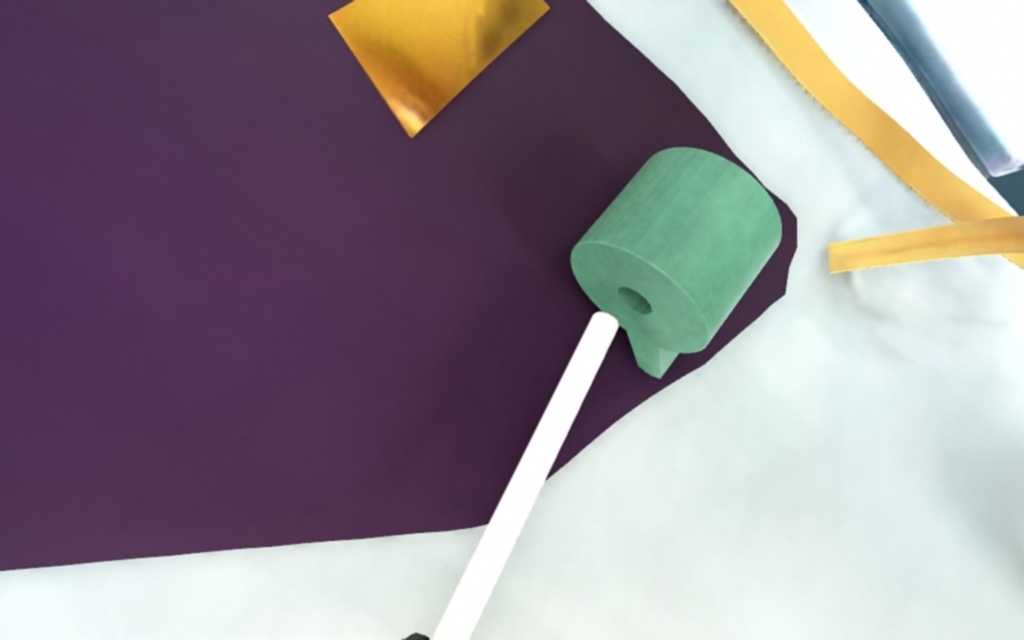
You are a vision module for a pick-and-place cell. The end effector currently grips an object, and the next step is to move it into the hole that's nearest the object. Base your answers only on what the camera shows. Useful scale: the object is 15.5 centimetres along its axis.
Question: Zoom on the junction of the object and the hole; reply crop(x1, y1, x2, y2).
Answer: crop(550, 240, 720, 410)
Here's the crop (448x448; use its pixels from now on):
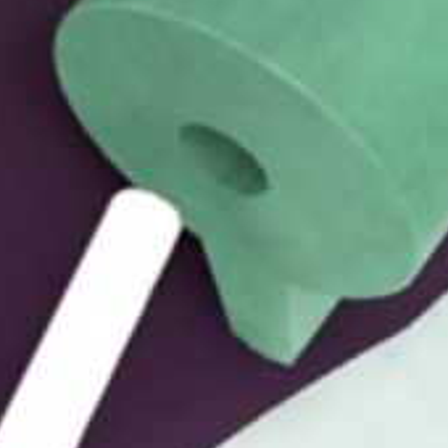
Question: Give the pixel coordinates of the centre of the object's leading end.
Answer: (150, 205)
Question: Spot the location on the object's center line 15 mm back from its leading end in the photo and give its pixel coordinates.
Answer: (96, 316)
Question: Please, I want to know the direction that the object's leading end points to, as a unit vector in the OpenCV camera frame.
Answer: [0.46, -0.84, 0.29]
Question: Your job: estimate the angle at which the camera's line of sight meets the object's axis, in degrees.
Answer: 68
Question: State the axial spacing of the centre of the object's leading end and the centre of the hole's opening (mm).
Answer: 10.0
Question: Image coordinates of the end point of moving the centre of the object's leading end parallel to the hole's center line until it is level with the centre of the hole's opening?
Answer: (199, 143)
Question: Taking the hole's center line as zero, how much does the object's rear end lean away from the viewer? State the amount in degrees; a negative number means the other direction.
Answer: -1
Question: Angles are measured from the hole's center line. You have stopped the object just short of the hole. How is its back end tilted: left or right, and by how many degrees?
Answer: Right, 11°
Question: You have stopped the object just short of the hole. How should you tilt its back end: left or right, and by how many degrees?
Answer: Left, 11°
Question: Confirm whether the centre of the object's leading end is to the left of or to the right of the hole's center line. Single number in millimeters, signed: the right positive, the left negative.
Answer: -3.3
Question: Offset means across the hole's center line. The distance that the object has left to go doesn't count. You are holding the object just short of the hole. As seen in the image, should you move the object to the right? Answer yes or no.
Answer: Yes
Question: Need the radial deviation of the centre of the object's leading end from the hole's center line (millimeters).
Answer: 3.3
